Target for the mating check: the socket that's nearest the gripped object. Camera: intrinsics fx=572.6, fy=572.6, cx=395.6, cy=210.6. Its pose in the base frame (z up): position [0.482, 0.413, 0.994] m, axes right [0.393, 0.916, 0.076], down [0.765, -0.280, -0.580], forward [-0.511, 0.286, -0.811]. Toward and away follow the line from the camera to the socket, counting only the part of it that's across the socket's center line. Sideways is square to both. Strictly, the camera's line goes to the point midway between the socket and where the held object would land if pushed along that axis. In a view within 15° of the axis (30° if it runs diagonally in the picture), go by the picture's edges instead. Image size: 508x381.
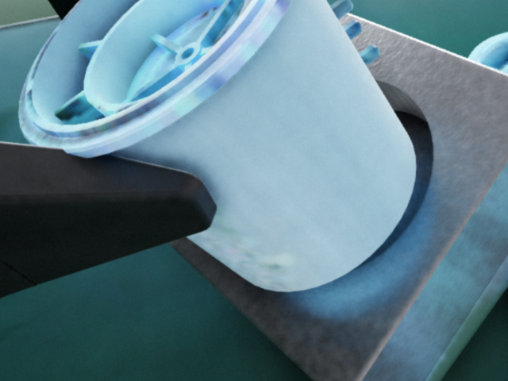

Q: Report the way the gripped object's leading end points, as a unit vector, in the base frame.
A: [0.16, 0.43, -0.89]
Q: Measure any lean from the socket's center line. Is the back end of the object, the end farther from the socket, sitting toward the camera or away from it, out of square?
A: Away from it
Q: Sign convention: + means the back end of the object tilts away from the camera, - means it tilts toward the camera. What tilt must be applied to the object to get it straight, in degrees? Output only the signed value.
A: -6
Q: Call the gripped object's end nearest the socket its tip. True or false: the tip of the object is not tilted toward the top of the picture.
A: True
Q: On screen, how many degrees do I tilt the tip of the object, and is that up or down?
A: 9°, up
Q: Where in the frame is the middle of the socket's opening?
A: (332, 172)
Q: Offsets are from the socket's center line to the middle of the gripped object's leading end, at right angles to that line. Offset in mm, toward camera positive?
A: 5 mm
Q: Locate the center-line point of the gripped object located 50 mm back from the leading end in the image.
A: (168, 32)
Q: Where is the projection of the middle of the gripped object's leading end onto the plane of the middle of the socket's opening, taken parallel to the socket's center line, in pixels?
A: (329, 202)
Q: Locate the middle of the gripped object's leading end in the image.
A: (316, 192)
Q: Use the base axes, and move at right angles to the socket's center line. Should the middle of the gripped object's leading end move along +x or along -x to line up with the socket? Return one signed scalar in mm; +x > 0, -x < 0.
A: -7
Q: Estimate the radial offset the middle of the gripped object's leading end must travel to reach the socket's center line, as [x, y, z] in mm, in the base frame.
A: [-6.8, 3.3, 2.0]
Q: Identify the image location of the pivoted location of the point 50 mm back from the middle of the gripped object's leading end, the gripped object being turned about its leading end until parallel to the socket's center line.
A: (151, 76)
